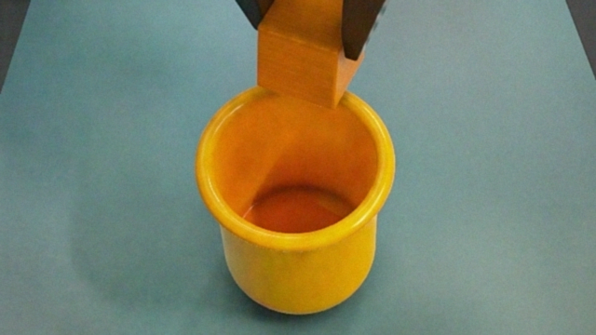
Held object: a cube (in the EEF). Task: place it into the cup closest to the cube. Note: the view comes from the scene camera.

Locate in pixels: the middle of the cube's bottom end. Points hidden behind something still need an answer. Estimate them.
[310, 71]
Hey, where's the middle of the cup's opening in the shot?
[294, 159]
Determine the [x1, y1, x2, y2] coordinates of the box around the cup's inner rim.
[209, 88, 379, 233]
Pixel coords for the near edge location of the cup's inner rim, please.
[298, 233]
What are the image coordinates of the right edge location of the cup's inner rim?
[379, 154]
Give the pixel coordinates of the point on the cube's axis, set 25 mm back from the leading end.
[313, 12]
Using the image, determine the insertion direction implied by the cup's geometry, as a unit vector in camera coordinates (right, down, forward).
[0.03, 0.51, 0.86]
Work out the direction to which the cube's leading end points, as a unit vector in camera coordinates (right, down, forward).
[-0.03, 0.66, 0.75]
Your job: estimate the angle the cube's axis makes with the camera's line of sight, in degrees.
44.4°
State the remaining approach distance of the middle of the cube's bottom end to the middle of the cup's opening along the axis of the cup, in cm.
0.6 cm
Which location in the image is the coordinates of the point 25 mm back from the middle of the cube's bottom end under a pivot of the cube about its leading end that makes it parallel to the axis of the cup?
[308, 24]
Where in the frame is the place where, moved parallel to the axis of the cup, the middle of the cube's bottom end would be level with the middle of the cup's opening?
[311, 83]
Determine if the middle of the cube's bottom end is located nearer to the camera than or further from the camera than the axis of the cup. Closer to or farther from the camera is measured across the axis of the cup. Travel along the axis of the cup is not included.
further
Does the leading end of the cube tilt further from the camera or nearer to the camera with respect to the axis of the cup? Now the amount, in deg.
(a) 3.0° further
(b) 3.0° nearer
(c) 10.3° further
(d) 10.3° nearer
d
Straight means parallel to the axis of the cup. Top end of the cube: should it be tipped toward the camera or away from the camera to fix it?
toward
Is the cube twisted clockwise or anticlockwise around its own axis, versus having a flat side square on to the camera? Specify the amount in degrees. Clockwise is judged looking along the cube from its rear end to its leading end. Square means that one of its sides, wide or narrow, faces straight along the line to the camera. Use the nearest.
clockwise, 20.5°
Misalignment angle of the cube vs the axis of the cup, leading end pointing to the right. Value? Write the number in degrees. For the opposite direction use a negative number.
-4.0
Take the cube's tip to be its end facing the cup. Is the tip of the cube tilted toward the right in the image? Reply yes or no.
no
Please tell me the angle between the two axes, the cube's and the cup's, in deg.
11.0°
